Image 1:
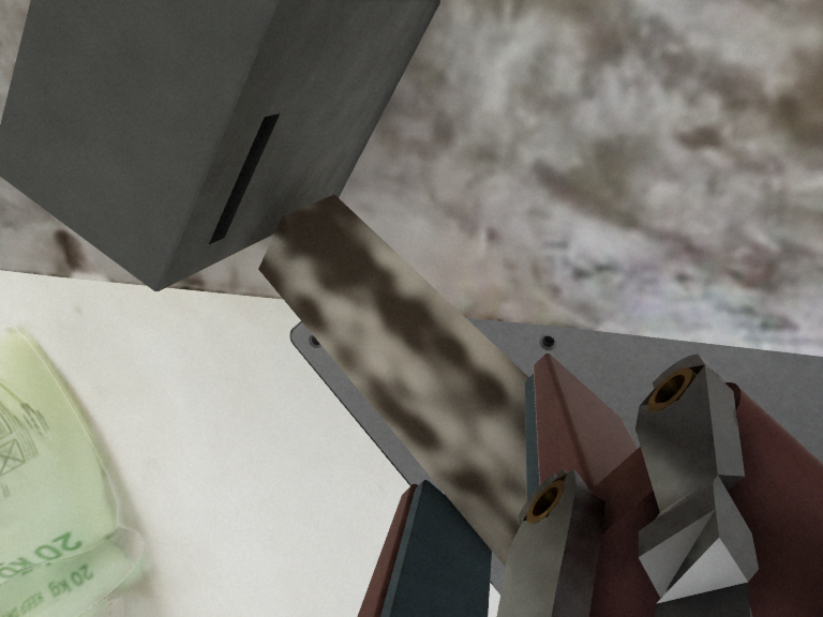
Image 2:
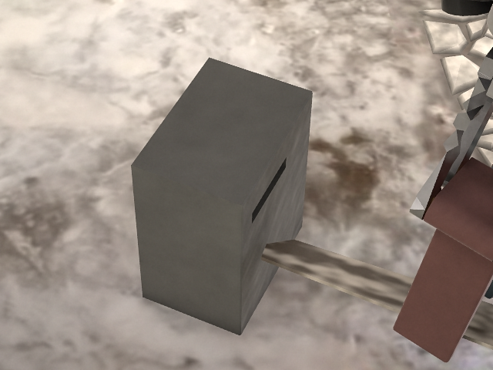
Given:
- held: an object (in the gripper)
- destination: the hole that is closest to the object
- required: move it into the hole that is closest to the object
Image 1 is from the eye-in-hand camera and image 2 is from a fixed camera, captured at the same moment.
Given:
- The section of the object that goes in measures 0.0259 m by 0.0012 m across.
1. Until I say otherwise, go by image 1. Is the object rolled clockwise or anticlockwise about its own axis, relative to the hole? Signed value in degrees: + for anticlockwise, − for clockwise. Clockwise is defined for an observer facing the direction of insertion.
-28
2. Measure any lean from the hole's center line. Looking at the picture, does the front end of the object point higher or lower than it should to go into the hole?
higher
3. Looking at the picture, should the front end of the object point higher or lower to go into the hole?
lower
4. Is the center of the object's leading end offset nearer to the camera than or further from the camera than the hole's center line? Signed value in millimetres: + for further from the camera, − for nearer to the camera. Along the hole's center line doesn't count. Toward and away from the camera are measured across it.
20.8
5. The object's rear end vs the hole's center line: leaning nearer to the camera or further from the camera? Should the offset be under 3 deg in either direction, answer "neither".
nearer
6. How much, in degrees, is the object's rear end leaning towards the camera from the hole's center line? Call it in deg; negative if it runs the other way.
6
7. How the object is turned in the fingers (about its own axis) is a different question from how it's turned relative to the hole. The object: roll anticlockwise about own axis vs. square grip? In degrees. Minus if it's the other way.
-15
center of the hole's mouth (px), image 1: (243, 181)
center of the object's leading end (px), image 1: (282, 217)
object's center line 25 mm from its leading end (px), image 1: (356, 295)
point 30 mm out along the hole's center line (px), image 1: (363, 267)
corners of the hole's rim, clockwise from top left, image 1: (264, 117), (280, 113), (224, 237), (208, 245)
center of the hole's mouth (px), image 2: (269, 189)
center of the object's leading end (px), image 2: (266, 245)
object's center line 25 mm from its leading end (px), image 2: (325, 266)
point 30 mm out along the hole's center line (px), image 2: (345, 216)
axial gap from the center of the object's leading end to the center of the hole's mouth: 4.3 mm
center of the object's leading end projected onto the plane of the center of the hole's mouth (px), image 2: (255, 241)
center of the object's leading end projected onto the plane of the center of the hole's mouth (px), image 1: (267, 206)
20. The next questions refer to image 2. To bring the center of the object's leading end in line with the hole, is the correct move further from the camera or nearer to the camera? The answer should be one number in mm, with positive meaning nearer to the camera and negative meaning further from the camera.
7.1
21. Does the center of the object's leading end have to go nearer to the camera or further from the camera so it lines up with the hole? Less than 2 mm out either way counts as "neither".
nearer
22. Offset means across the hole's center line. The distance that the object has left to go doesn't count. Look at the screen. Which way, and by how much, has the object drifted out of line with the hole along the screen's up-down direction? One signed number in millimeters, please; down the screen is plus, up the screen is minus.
+19.6 mm
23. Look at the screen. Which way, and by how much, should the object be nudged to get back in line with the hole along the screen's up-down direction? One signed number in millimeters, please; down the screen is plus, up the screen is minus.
-19.6 mm
